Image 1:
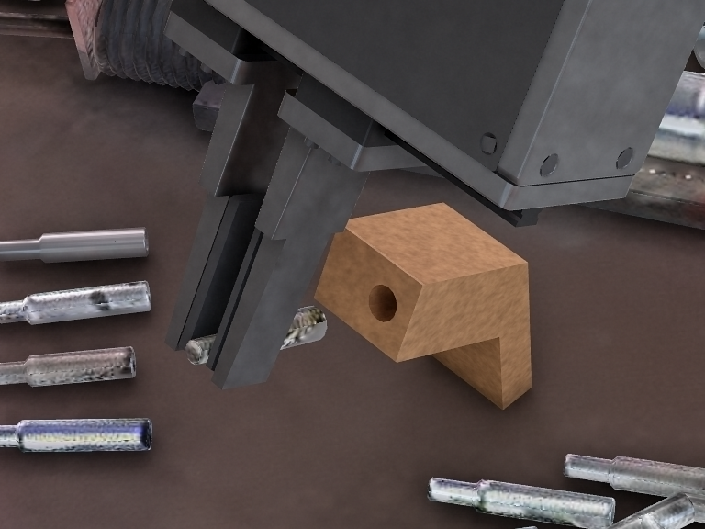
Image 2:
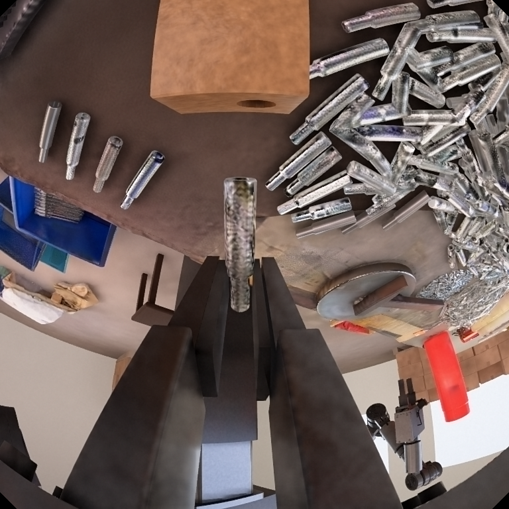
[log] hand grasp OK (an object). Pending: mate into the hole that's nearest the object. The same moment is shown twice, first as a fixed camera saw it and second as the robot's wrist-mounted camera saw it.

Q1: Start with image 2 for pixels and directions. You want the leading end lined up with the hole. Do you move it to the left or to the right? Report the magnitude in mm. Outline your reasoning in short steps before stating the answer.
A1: Leading end at x=240, y=178, hole at x=256, y=104
Gap along the axis ≈ 19.6 mm
Pushed straight in, it lands at x=242, y=107
Its miss has a component of 14.0 px to the left
Scale that way ≈ 3.98 px/mm
Offset = 14.0 / 3.98 = 3.5 mm
So: 3.5 mm right
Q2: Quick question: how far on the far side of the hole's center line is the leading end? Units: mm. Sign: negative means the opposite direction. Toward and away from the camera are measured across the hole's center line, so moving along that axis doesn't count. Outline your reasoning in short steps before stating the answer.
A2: Image 2: leading end at x=240, y=178, hole at x=256, y=104
Image 1: leading end at x=315, y=322, hole at x=382, y=303
Let g be the gap along the axis, d the offset away from image 2's camera, and s the offset to the right in image 2
s ≈ -3.5 mm
In image 2 it looks 20.1 mm out along the axis: 0.98 g + 0.21 d + 0.01 s = 20.1
In image 1 it looks 1.2 mm across the axis (down is positive): 0.76 d + 0.65 s = 1.2
Solving: g = 19.6 mm, d = 4.6 mm
So: 4.6
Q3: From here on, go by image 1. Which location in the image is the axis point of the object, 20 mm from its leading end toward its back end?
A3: x=258, y=336
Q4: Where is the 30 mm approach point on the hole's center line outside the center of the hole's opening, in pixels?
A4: x=300, y=321
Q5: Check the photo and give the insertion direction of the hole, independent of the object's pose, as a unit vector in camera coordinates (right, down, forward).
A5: [0.68, -0.14, 0.72]
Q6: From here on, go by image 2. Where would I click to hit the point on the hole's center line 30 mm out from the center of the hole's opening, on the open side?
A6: x=252, y=220
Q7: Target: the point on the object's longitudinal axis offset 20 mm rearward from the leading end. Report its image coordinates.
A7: x=240, y=247
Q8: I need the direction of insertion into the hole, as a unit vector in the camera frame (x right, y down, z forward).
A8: [0.03, -0.91, -0.40]
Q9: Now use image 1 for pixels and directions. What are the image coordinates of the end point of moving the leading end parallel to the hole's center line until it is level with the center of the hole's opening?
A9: x=368, y=311
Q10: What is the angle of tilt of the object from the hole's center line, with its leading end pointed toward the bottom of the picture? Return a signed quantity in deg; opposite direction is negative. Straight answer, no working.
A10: -1
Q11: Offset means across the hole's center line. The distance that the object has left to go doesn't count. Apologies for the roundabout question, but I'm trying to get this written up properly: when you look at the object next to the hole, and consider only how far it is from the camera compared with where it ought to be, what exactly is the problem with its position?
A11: It's too far from the camera
